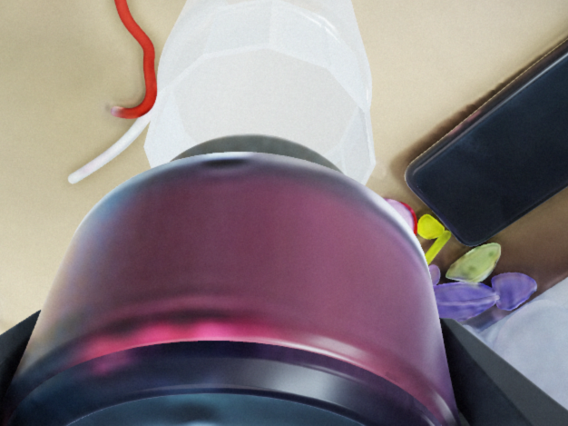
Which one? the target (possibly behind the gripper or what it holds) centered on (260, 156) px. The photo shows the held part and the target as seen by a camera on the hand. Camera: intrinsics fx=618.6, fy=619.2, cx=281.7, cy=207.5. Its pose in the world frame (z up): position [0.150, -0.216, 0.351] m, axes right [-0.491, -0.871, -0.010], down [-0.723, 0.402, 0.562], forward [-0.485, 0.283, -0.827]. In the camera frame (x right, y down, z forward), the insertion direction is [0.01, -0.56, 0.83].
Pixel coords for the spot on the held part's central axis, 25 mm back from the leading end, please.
(248, 299)
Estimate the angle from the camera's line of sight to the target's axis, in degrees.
29
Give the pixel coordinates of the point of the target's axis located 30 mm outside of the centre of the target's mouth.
(255, 220)
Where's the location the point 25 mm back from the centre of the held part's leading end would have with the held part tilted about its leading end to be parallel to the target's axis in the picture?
(249, 291)
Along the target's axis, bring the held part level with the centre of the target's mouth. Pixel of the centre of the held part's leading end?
(261, 149)
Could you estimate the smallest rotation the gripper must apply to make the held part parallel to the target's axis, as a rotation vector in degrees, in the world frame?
[3, 4, 0]
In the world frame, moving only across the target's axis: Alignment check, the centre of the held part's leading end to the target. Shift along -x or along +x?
-x
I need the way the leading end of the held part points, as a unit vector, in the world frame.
[0.06, -0.05, -1.00]
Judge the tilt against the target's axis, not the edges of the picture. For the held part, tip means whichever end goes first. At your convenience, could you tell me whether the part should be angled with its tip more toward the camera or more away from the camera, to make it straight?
Away
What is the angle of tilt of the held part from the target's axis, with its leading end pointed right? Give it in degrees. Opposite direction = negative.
0
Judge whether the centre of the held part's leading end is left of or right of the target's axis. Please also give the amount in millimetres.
0.1 mm right
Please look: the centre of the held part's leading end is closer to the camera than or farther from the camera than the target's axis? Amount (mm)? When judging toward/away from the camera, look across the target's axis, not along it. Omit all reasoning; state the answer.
1.9 mm closer
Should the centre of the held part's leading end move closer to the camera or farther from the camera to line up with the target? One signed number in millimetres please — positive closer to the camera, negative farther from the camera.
-1.9
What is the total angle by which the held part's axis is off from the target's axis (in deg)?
5
